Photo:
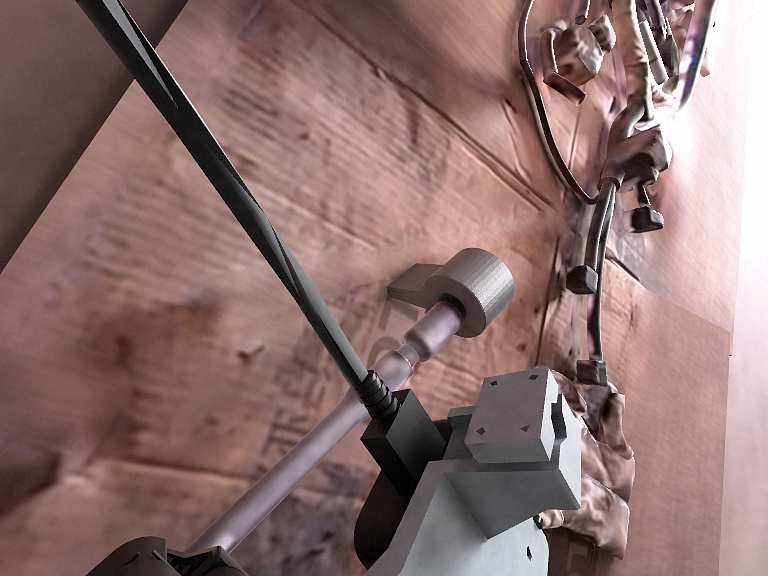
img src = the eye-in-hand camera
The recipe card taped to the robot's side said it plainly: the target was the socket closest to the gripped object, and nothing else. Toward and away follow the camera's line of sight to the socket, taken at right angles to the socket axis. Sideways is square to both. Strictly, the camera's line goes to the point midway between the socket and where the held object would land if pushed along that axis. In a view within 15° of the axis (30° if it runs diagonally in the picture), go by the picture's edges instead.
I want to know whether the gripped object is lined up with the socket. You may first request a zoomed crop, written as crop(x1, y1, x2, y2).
crop(380, 250, 500, 370)
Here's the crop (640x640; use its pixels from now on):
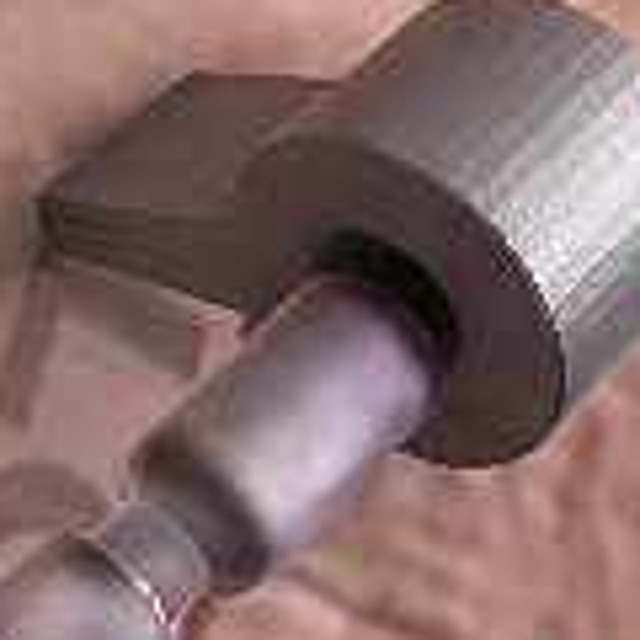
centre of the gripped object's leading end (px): (376, 339)
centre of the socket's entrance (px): (382, 308)
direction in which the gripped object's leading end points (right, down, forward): [0.70, -0.57, 0.44]
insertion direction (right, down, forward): [0.67, -0.53, 0.51]
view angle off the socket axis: 53°
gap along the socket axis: 3.5 mm
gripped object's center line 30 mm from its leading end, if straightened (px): (187, 524)
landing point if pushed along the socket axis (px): (396, 320)
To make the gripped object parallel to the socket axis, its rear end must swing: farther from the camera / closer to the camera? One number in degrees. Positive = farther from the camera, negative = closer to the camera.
-5
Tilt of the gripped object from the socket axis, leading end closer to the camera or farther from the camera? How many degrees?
closer, 5°
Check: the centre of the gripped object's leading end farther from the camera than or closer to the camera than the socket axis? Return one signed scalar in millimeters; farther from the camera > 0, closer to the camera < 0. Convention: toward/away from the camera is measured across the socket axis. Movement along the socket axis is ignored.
-0.2
